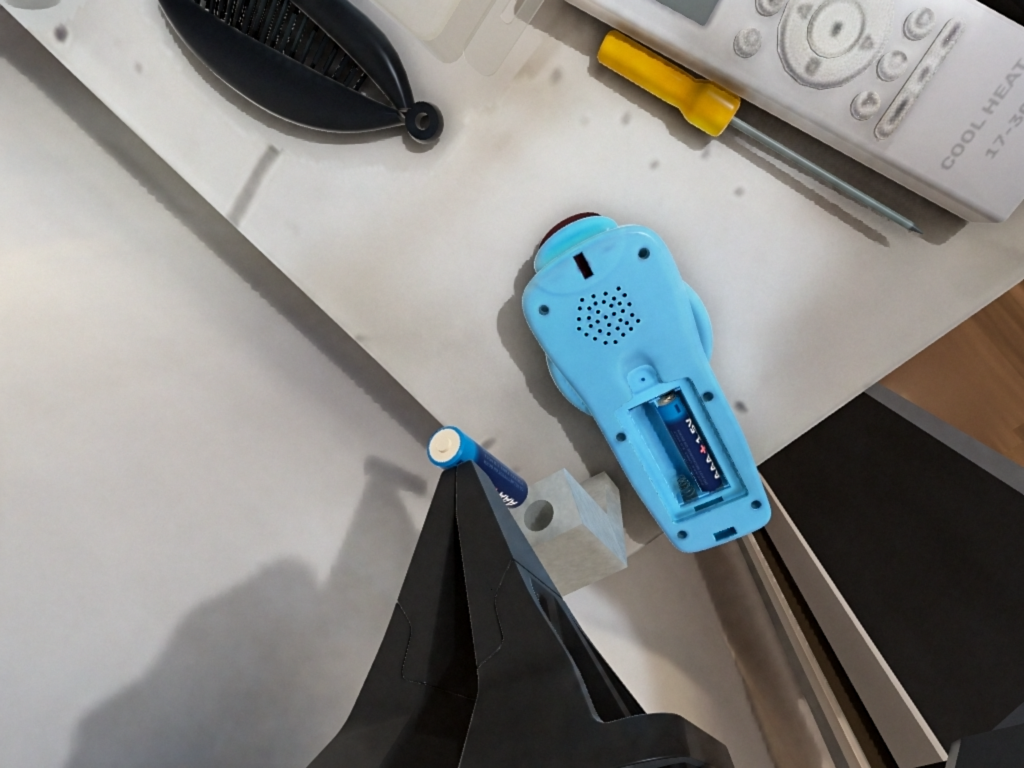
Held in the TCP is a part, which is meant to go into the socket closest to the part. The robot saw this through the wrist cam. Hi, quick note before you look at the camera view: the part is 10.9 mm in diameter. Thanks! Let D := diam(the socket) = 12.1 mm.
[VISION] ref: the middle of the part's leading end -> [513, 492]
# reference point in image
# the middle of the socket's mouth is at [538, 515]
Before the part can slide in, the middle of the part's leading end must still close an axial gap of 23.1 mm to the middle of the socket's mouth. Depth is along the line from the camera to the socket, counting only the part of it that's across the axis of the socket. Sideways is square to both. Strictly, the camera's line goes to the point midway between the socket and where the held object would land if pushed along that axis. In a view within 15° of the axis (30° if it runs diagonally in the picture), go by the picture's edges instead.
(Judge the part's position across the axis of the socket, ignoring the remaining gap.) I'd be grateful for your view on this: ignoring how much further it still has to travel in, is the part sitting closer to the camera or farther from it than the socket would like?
closer
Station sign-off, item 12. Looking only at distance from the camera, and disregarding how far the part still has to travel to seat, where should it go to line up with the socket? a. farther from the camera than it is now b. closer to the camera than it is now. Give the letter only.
a
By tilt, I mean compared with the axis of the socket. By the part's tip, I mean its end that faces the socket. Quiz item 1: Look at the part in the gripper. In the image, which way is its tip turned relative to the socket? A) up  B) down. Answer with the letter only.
A
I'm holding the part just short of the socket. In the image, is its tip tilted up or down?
Up
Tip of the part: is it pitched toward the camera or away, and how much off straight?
Away, 13°
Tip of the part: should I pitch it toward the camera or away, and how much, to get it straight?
Toward, 13°
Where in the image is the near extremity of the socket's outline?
[549, 524]
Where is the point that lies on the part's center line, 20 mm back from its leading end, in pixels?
[487, 474]
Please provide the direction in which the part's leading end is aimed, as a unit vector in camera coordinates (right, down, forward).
[0.38, 0.43, 0.81]
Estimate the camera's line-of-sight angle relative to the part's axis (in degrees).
27
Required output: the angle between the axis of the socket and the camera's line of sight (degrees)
37
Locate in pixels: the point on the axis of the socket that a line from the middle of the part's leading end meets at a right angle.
[506, 487]
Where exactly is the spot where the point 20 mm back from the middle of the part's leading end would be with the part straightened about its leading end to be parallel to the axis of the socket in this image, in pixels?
[480, 463]
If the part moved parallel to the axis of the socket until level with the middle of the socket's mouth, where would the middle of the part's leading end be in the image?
[545, 520]
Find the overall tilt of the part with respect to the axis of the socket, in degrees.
14
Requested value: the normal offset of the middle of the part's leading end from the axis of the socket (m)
0.004
